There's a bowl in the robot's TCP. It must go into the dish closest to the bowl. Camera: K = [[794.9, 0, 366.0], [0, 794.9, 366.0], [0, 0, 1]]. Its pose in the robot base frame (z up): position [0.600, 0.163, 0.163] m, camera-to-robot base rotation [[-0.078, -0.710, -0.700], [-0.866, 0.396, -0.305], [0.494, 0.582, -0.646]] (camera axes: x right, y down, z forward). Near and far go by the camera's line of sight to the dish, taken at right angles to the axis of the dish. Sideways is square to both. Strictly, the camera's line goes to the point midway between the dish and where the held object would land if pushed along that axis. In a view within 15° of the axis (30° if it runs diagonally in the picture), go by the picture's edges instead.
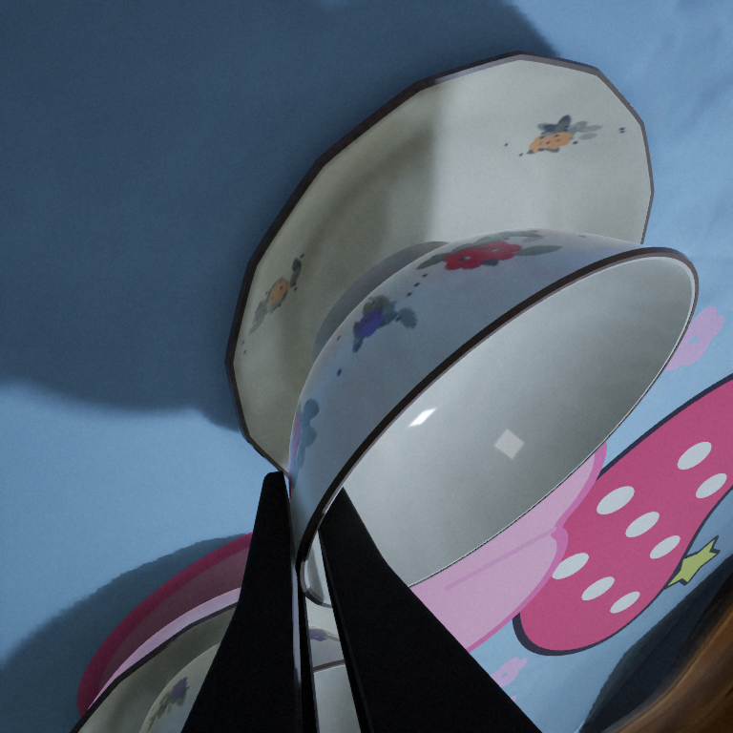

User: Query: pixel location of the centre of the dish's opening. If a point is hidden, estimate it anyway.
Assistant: [462, 308]
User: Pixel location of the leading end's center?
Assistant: [393, 319]
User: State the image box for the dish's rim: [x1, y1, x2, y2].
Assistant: [240, 66, 648, 488]
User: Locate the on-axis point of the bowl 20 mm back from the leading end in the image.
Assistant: [453, 386]
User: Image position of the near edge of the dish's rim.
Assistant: [329, 165]
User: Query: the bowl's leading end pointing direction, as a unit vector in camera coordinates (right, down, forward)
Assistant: [-0.56, -0.67, 0.48]
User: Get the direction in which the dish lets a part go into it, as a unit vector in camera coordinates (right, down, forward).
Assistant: [-0.49, -0.58, 0.65]
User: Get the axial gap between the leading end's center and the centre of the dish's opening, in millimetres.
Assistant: 7.2
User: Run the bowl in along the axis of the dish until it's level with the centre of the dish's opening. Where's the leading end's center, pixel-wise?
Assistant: [376, 301]
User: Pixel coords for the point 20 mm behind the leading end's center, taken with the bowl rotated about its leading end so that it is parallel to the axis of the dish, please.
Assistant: [447, 376]
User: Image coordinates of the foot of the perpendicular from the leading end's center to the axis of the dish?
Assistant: [480, 325]
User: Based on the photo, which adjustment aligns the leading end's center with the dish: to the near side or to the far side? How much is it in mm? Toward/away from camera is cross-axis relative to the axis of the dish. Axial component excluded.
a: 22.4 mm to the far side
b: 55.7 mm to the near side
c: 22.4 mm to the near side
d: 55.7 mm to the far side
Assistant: a
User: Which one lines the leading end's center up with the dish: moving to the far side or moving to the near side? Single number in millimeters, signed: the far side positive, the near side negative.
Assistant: 22.4
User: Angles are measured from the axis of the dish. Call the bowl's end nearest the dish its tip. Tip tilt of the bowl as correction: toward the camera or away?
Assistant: As correction, the tip should be tilted 11° away from the camera.
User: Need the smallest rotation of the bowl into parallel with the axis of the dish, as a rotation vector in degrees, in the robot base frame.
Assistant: [-4, 11, 0]
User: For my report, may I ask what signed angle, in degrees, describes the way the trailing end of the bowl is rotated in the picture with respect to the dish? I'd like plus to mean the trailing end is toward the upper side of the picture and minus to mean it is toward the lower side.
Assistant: -2°
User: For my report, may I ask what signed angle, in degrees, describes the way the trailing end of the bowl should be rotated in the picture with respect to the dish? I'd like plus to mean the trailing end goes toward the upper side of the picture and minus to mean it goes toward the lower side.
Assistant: +2°
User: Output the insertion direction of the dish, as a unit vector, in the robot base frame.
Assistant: [0.00, 0.00, -1.00]
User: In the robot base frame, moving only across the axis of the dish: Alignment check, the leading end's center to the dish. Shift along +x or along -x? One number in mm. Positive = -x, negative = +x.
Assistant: 12.8
